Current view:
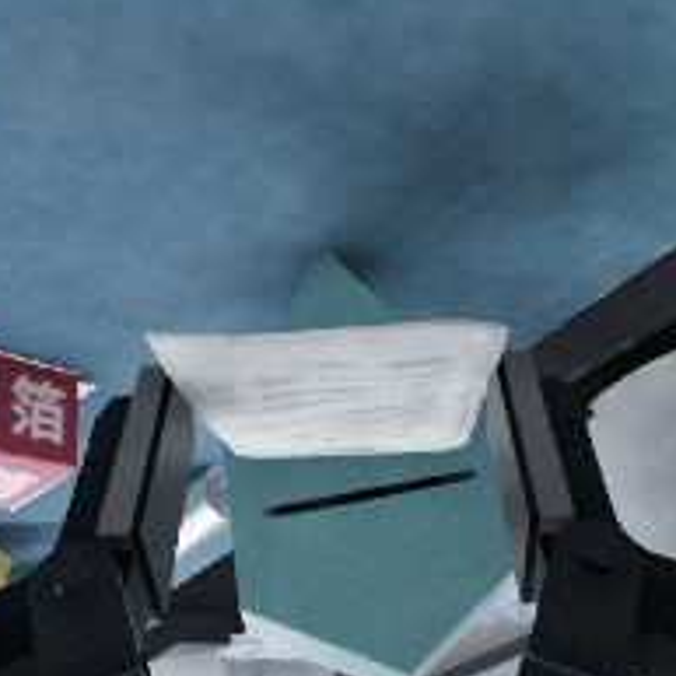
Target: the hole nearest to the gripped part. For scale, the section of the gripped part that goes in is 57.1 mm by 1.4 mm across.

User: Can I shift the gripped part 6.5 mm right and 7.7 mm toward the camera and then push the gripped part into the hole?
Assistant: Not yet. That move goes the wrong way. Tilt the gripped part's rear end 2 deg right and 12 deg away from the camera, pivoting on its leading end. Roll it 9 deg counterclockwise, as seen from its rear end. Move the gripped part 6.5 mm right and 7.7 mm away from the camera. Then slide it straight in.
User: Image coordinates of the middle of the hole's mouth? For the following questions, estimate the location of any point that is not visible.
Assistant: (372, 494)
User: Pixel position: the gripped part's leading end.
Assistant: (350, 452)
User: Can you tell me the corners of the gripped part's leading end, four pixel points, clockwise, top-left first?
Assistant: (256, 454), (445, 446), (445, 451), (256, 458)
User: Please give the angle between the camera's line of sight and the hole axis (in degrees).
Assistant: 20
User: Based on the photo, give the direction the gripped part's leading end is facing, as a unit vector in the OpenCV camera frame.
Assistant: [0.05, 0.46, 0.89]
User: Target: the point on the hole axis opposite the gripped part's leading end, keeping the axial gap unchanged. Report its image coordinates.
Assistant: (377, 425)
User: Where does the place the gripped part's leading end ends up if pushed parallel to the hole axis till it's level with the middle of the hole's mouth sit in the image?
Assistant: (349, 518)
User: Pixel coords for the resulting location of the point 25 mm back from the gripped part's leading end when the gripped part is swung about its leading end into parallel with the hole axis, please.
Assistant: (351, 409)
